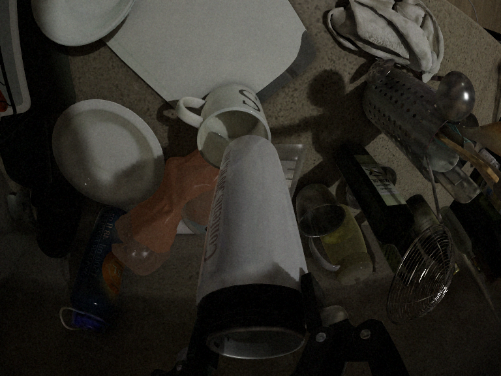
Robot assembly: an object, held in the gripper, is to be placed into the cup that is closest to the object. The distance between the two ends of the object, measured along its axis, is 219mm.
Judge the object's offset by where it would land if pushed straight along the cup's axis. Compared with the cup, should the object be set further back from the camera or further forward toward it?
Further forward
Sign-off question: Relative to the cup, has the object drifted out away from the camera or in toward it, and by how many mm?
Out away from the camera, 20 mm
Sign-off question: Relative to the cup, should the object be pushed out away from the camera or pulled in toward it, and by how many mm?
In toward the camera, 20 mm
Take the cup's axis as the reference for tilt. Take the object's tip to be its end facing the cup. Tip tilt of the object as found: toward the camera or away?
As found, the tip is tilted 8° away from the camera.
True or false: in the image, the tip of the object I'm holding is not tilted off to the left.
True
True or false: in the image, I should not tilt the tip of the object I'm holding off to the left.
False
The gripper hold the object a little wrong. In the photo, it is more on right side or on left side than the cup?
Right side
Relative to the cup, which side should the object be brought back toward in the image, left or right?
Left
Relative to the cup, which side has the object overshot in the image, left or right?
Right
